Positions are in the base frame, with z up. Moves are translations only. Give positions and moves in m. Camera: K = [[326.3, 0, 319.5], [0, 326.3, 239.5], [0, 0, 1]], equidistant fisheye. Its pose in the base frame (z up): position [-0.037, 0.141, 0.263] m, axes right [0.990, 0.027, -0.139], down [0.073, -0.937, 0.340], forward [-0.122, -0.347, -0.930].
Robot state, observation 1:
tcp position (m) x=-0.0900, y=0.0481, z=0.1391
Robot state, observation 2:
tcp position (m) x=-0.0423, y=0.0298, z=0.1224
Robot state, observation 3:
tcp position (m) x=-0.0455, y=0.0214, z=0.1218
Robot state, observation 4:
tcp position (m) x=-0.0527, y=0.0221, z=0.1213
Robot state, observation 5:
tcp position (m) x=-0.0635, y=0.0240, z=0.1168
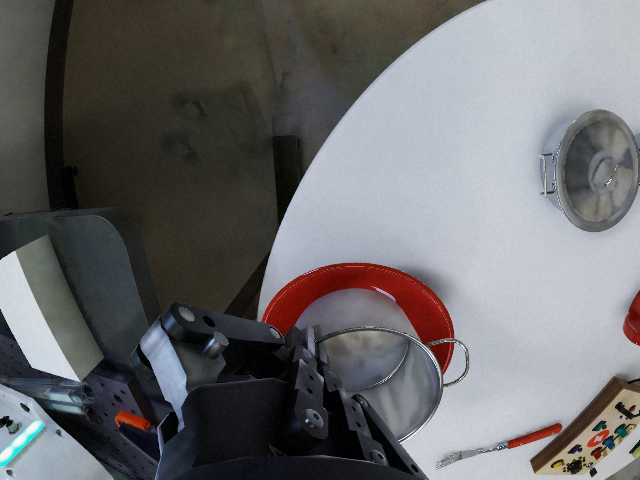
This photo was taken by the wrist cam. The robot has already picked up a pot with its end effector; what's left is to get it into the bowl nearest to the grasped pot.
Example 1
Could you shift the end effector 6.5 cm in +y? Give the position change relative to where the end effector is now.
x=0.0000, y=0.0650, z=0.0000
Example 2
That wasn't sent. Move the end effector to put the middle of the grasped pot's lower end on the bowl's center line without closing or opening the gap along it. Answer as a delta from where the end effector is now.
x=0.0038, y=-0.0213, z=0.0000
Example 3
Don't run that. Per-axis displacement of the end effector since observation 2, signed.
x=-0.0212, y=-0.0058, z=-0.0056
